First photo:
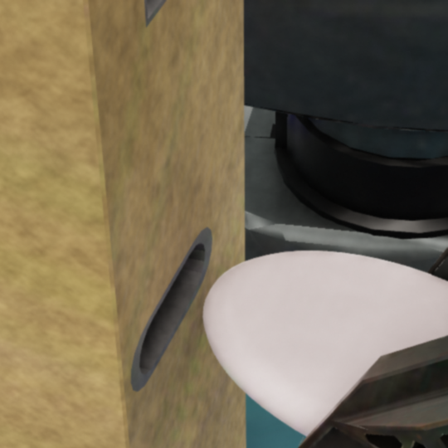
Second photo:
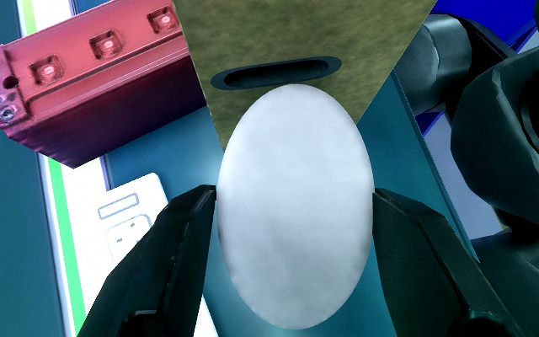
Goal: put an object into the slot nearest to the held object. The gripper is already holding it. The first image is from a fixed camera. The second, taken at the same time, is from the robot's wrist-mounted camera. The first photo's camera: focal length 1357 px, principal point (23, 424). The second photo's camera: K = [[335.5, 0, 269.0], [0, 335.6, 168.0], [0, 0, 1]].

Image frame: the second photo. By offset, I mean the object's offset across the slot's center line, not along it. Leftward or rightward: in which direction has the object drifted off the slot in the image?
Rightward
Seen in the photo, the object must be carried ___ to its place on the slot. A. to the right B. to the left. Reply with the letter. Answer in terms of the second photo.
B
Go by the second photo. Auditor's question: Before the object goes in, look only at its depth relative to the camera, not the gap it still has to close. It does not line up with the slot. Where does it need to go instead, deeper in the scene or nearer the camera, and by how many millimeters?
Deeper in the scene, 1.9 mm
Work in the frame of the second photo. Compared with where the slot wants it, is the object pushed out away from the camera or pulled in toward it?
Pulled in
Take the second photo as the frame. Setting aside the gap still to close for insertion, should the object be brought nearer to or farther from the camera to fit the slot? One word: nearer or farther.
farther
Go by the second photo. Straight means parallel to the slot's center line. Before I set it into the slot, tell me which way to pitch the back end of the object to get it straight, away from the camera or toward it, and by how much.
Toward the camera by 4°
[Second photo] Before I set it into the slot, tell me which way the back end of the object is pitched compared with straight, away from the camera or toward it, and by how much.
Away from the camera by 4°
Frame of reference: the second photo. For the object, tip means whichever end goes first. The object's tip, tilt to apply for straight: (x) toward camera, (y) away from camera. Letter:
y
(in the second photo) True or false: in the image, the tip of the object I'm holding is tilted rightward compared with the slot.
True
